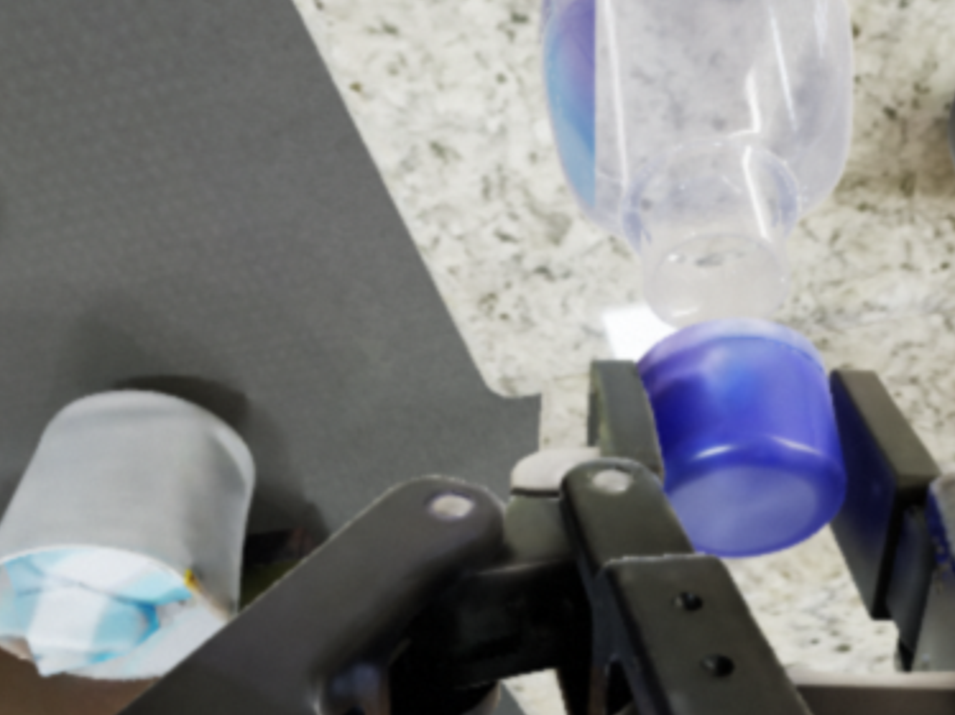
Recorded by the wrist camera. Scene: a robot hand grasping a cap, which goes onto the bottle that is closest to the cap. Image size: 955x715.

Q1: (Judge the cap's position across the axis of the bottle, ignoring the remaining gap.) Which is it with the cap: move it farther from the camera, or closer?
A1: Move it farther from the camera, 2 mm.
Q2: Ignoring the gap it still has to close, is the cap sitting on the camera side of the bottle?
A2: Yes
